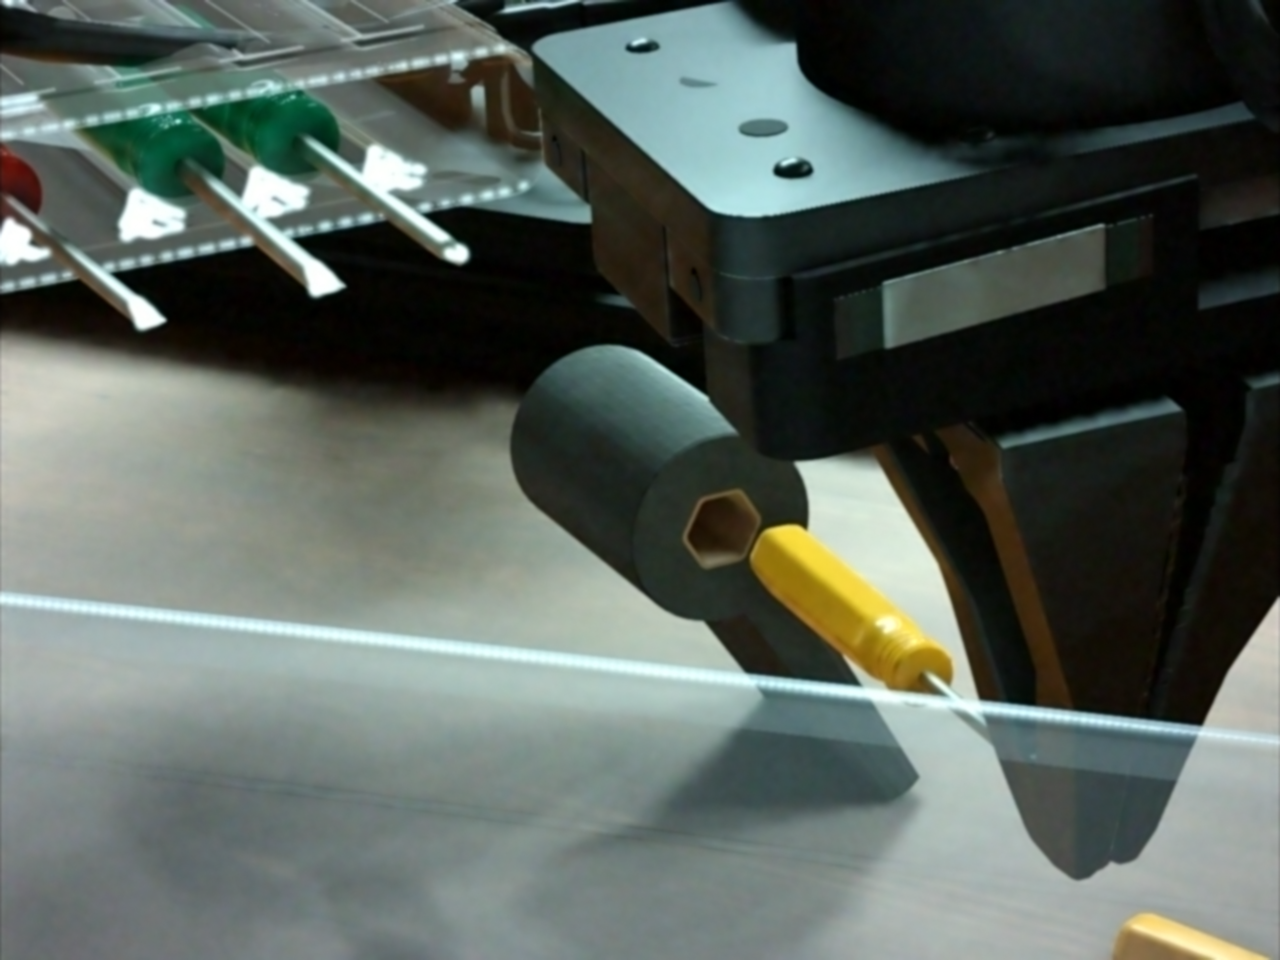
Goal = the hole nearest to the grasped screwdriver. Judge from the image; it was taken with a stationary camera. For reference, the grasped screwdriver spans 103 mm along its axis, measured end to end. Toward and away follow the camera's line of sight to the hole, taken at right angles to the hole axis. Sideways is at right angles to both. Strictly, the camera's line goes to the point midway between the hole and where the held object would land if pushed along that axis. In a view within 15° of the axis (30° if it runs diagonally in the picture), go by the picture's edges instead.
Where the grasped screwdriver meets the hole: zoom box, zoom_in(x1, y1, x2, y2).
zoom_in(600, 370, 930, 700)
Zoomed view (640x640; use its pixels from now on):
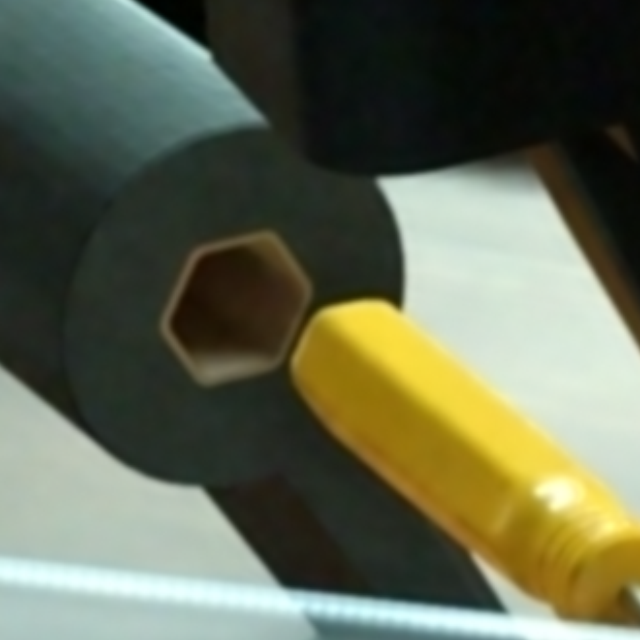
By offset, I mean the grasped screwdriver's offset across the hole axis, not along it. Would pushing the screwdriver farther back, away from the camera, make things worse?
No
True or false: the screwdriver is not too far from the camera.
True
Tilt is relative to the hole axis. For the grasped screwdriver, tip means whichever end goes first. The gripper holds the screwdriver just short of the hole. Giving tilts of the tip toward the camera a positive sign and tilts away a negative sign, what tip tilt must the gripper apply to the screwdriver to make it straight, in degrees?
+6.2°
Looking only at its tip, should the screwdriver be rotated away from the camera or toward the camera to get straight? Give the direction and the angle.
Toward the camera, 6.2°
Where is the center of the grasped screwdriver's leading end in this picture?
(343,353)
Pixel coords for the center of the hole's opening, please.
(237,308)
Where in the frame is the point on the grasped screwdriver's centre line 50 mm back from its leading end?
(616,583)
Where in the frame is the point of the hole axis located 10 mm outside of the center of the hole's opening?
(297,353)
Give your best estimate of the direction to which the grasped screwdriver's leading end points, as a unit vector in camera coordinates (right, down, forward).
[-0.33, -0.29, 0.90]
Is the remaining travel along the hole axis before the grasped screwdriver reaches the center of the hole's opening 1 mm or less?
no
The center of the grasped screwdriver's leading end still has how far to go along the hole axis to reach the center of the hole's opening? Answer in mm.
17 mm
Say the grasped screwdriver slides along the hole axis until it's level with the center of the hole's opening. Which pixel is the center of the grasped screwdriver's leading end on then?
(237,275)
